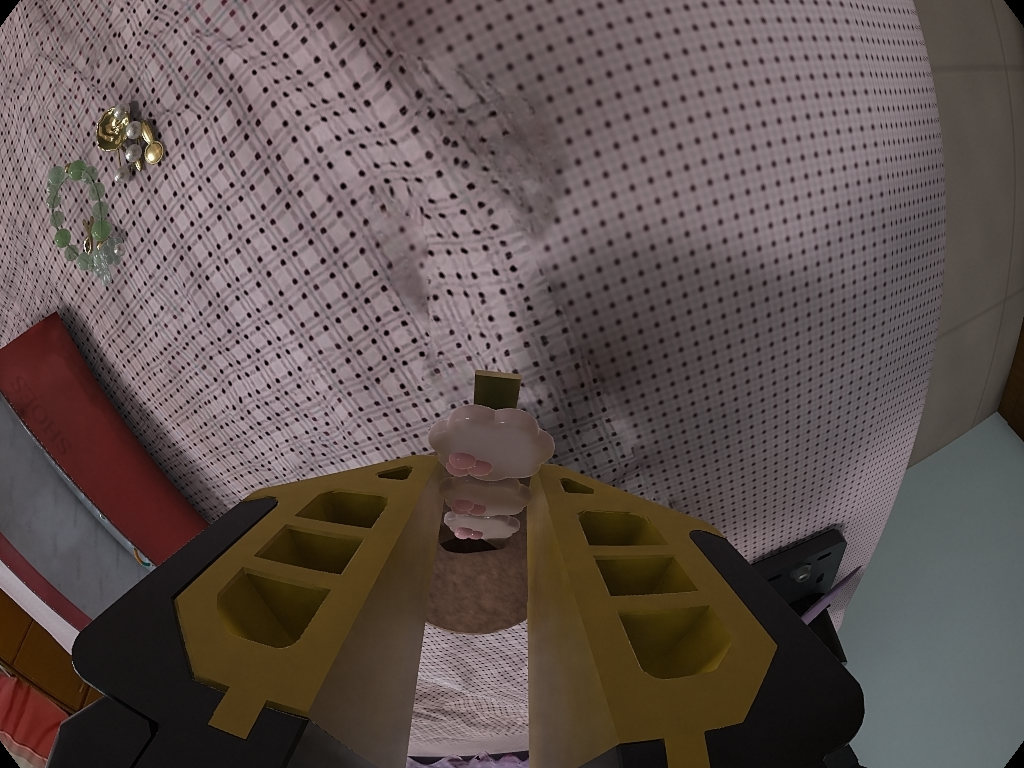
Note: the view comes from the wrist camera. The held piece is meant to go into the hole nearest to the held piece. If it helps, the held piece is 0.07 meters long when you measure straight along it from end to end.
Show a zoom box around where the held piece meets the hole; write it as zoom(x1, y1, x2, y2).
zoom(380, 430, 560, 610)
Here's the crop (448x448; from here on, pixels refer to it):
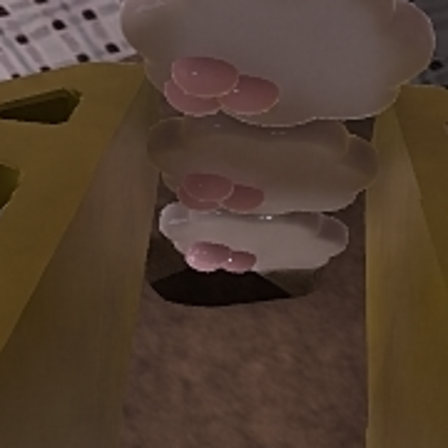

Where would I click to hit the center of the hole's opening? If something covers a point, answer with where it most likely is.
[229, 264]

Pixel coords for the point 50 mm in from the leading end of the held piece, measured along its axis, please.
[273, 78]

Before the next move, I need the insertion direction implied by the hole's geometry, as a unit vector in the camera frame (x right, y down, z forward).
[-0.12, 0.50, 0.86]

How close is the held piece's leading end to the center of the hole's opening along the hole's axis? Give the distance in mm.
Can't tell exactly when looking along the axis: probably 0 to 5 mm. A look from the side would help.

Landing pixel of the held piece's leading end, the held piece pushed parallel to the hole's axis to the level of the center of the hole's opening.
[249, 265]

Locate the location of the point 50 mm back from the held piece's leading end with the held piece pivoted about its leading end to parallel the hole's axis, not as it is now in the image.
[285, 134]

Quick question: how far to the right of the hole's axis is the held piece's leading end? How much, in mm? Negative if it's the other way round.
2.2

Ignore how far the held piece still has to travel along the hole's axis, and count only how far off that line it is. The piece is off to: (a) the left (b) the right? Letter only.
b

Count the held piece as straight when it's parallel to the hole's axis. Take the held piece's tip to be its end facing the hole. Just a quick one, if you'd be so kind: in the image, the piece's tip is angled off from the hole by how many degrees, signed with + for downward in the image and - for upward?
+5°

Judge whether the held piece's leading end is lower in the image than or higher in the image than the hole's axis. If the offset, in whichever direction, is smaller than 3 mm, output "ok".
ok

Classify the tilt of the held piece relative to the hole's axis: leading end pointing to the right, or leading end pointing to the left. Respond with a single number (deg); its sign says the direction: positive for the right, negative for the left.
1

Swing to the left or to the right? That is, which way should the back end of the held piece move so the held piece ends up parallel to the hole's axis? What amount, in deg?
right, 1°
